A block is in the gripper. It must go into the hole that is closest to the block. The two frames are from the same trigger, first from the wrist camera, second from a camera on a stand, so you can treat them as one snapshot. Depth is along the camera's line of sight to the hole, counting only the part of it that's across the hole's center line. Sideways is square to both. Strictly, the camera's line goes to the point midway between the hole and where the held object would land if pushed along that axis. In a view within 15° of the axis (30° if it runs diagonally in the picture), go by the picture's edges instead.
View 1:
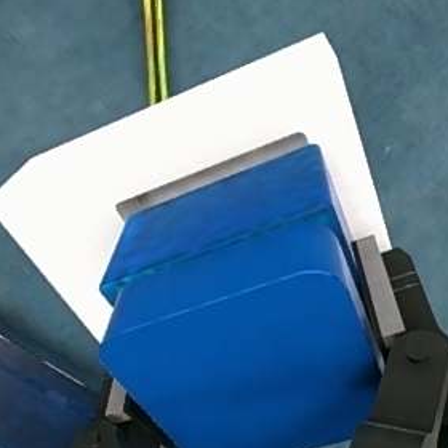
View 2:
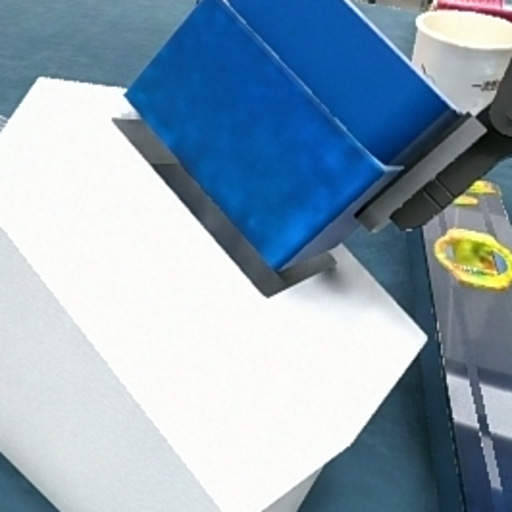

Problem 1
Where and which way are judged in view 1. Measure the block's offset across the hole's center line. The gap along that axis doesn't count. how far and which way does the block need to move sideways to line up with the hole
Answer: 4.3 mm left
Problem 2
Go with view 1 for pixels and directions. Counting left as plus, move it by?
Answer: 4.3 mm
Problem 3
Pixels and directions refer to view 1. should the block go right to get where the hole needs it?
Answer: no
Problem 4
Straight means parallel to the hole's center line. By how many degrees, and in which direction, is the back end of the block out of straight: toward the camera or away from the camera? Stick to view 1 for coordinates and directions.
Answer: 3°, away from the camera
